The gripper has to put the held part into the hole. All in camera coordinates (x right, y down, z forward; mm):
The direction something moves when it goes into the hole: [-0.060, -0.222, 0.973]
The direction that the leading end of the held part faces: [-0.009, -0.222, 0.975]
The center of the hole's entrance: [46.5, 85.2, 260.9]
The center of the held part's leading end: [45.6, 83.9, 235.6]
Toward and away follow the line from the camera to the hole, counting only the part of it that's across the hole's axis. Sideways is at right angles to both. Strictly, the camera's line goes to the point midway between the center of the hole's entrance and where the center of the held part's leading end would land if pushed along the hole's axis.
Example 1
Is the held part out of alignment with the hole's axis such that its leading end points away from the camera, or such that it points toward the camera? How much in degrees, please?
away, 1 degree
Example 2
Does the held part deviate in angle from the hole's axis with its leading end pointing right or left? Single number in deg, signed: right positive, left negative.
3
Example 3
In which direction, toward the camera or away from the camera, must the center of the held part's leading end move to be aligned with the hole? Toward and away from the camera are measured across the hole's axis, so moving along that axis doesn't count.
away
